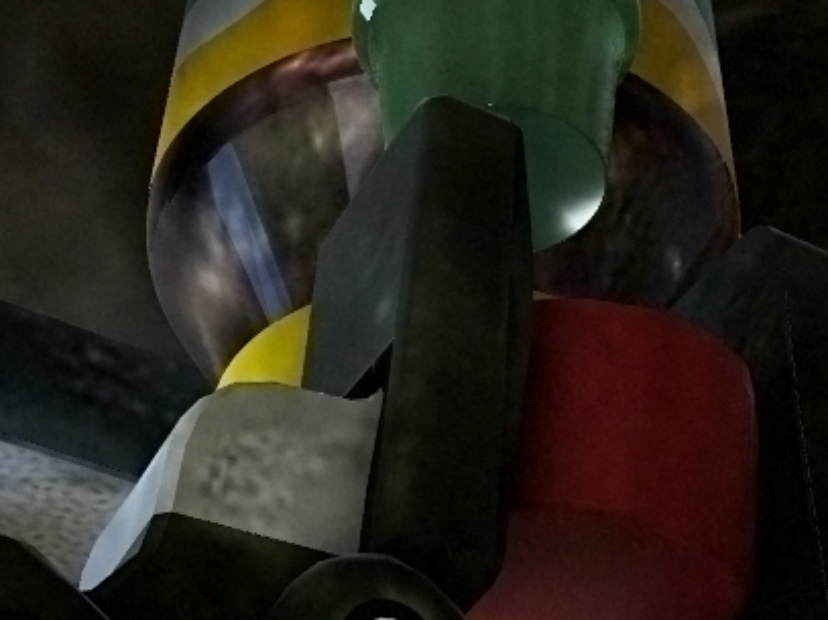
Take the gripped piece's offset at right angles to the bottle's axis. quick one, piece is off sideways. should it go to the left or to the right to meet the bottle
to the left

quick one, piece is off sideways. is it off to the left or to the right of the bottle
to the right

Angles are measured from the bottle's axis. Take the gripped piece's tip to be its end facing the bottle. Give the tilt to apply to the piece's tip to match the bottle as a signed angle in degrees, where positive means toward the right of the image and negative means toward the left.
-8°

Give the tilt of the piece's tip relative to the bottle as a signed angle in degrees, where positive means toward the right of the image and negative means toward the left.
+8°

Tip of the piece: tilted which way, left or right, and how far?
8° to the right

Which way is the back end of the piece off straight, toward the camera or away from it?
Away from the camera, by 8°.

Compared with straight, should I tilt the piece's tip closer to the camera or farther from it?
Farther from the camera.

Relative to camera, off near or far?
Near

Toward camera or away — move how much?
2.2 mm away from the camera.

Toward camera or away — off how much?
2.2 mm toward the camera.
